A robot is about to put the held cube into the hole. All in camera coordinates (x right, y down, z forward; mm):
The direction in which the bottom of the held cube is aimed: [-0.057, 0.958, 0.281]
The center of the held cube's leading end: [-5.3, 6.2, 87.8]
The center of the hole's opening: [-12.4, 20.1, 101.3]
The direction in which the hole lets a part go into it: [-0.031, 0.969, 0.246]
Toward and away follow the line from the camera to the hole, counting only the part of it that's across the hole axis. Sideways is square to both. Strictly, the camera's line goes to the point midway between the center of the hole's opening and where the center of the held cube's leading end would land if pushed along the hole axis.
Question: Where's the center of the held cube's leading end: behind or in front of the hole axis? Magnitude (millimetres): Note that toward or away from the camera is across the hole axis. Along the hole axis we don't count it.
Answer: in front, 10.2 mm

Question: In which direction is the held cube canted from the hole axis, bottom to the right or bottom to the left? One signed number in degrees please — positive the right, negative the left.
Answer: -1

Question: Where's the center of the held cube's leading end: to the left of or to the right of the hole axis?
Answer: right

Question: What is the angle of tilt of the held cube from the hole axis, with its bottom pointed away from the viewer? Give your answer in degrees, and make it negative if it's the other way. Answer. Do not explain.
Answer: 2
